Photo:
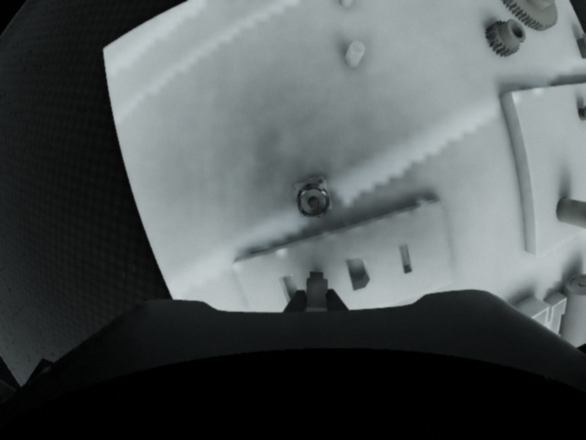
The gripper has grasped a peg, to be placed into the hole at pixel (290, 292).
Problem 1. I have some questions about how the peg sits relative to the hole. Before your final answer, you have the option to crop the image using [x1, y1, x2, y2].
[270, 220, 400, 350]
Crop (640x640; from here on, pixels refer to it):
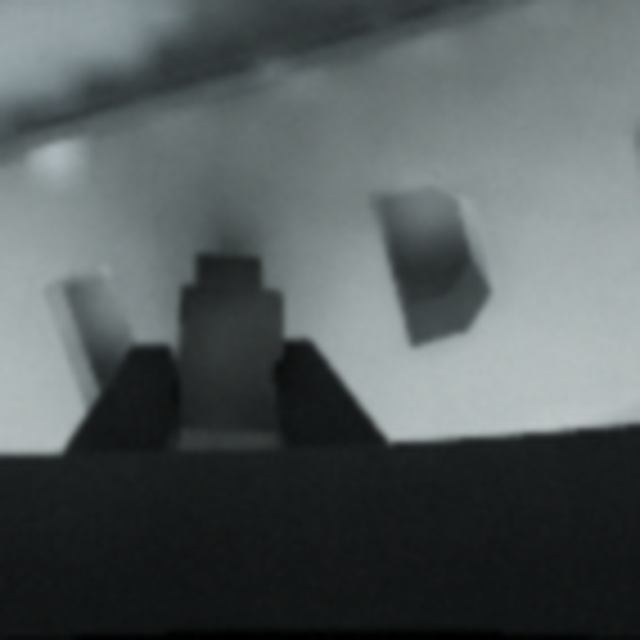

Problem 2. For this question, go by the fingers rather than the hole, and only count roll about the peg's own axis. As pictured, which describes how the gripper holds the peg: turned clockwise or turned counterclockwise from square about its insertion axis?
It's held turned clockwise from square.

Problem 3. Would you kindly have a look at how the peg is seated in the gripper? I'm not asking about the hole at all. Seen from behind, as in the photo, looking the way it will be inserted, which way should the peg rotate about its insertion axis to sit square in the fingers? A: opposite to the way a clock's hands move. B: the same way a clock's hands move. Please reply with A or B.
A

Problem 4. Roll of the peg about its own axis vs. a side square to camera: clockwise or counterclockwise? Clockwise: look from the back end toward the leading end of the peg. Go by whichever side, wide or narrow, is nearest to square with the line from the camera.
clockwise

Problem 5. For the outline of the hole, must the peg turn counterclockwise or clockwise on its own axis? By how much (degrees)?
21° counterclockwise

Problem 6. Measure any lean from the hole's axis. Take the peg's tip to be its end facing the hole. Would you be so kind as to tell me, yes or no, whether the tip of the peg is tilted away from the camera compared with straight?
No

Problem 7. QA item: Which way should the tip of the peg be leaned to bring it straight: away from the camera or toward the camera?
The tip should be leaned 7° away from the camera.

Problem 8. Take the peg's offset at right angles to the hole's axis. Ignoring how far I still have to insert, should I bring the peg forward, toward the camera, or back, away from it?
I should bring it back.

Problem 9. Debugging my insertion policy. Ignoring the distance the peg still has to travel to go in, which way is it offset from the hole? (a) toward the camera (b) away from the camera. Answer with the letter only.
a

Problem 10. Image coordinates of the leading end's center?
(220, 330)

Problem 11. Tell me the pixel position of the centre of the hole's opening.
(102, 355)

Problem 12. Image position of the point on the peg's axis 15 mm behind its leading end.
(224, 409)

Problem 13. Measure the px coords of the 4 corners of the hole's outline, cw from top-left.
(41, 284), (108, 266), (161, 422), (96, 438)

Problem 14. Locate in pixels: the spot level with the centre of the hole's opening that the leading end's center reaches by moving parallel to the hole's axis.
(220, 324)
